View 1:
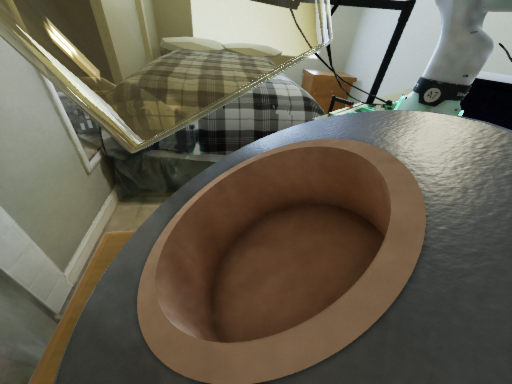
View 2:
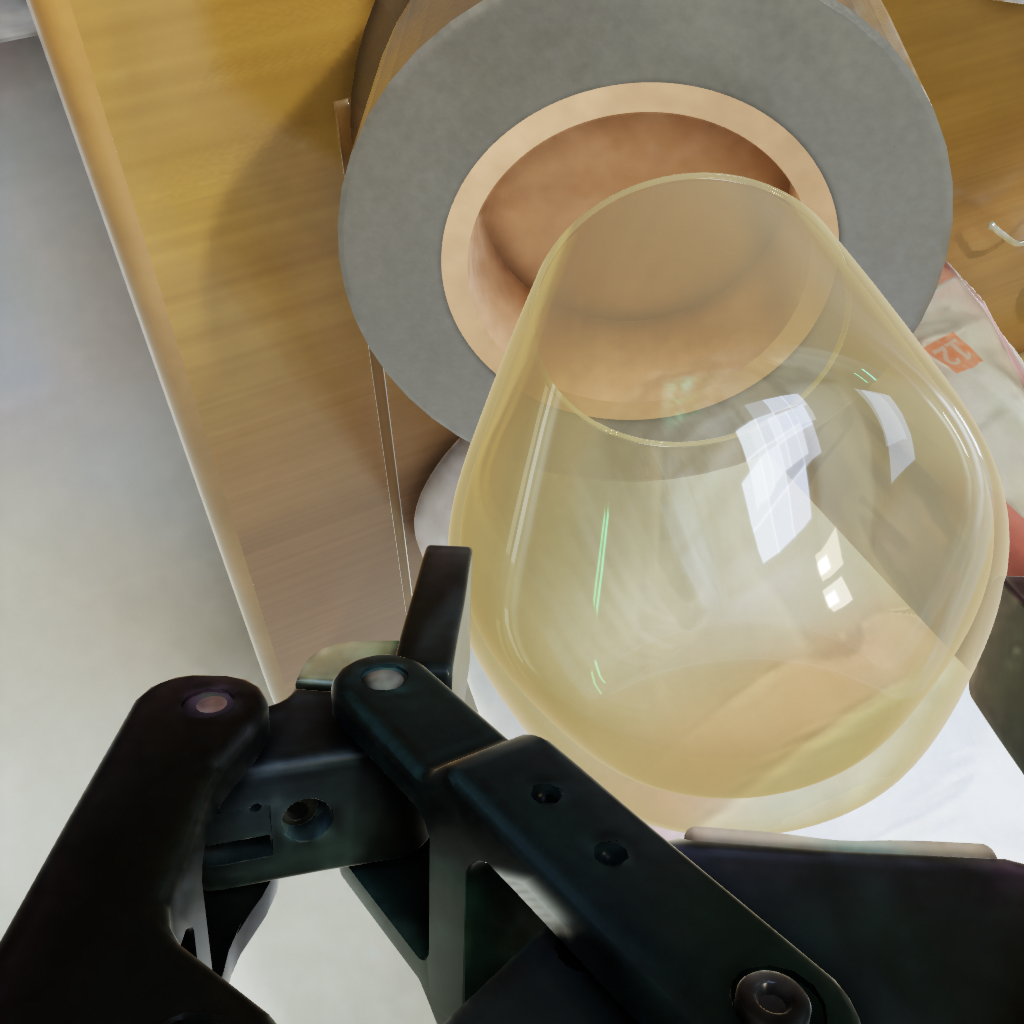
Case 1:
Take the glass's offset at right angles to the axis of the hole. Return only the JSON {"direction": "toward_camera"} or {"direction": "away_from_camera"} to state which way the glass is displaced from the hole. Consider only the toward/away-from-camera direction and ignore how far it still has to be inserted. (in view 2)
{"direction": "toward_camera"}
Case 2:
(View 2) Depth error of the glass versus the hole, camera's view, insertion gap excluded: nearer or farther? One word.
nearer
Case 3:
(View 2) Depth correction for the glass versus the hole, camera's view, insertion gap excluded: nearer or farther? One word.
farther
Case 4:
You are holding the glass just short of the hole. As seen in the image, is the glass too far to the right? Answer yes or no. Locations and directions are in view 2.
Yes
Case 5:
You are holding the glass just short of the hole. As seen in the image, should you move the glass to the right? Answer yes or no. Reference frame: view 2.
No
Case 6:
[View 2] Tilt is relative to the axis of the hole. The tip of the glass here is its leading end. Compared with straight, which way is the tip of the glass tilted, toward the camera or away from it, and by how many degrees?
Away from the camera, 4.1°
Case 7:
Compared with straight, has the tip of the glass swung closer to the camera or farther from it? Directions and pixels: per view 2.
farther
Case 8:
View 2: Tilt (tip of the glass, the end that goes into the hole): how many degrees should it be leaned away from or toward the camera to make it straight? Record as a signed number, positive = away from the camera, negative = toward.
-4.1°
